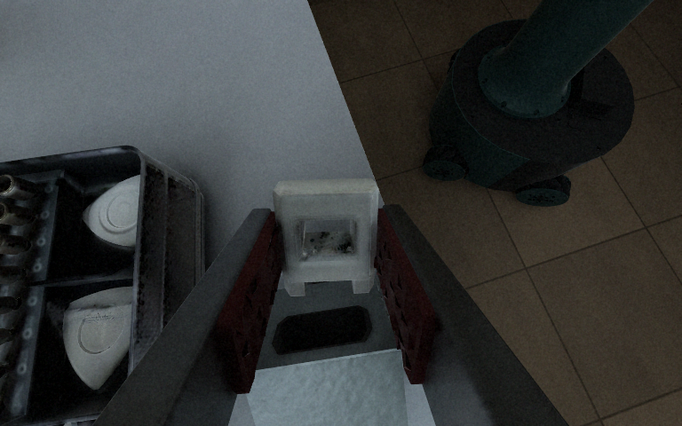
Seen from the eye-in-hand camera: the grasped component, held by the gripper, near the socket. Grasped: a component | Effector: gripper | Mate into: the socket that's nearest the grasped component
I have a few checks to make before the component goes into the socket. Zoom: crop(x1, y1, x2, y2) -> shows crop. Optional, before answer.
crop(190, 170, 440, 420)
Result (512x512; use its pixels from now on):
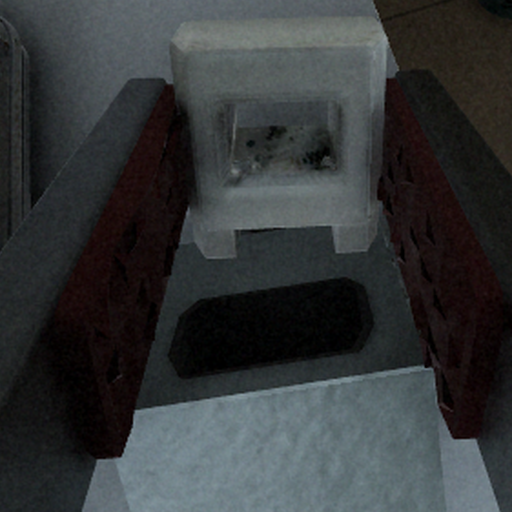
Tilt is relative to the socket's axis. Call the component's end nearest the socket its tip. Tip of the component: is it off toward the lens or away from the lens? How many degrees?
Away from the lens, 9°
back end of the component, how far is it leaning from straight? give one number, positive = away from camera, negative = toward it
-9°
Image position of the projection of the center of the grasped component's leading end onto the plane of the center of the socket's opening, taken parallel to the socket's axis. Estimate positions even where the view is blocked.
(299, 311)
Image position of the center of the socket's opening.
(272, 322)
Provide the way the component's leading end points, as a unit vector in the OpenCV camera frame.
[0.02, 0.92, 0.39]
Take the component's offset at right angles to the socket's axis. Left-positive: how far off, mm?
-5 mm
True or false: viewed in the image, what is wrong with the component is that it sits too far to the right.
True
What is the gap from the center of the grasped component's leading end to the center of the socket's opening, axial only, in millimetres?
13 mm
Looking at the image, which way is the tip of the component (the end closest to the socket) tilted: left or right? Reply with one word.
left
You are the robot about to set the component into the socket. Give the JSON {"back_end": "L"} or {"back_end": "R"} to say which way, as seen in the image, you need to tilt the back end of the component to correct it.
{"back_end": "L"}
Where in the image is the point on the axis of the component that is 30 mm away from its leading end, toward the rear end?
(278, 52)
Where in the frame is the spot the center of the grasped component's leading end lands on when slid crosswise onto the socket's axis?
(257, 247)
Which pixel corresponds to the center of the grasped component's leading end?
(286, 237)
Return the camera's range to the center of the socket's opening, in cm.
9.0 cm
